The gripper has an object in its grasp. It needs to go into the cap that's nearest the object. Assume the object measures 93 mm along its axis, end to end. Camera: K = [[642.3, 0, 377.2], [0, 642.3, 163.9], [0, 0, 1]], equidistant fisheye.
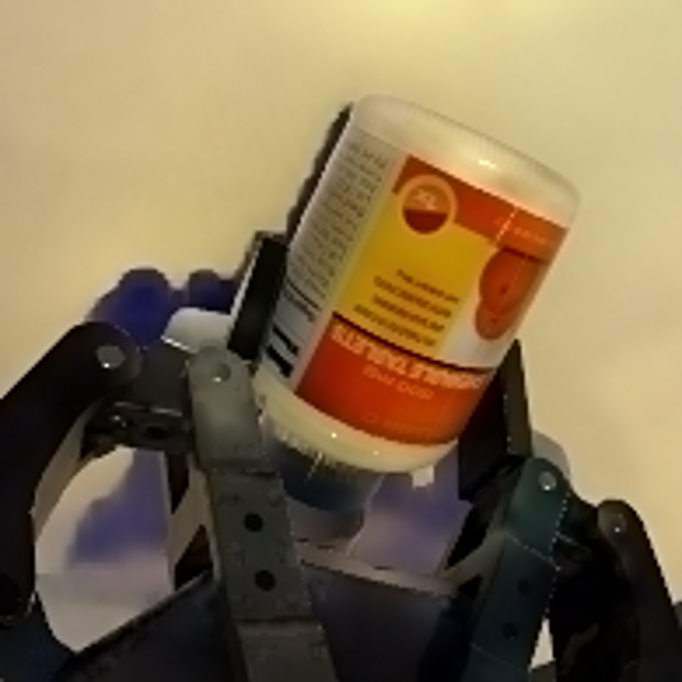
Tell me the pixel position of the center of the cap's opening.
(299, 495)

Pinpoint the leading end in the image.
(311, 467)

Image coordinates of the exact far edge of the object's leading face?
(322, 438)

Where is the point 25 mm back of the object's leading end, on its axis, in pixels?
(352, 390)

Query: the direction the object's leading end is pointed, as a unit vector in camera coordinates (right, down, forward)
[-0.43, 0.90, 0.06]

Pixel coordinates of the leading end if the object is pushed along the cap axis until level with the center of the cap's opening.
(291, 515)

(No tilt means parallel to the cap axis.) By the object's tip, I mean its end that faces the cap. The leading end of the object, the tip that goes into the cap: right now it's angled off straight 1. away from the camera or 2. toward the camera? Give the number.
2

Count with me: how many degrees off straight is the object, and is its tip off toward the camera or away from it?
6 degrees, toward the camera.

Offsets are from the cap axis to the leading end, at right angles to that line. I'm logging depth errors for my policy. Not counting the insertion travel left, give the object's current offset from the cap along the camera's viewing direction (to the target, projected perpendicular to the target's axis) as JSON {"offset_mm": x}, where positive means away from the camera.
{"offset_mm": -9.7}

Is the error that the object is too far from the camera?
No

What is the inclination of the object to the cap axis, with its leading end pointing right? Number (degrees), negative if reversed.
-5
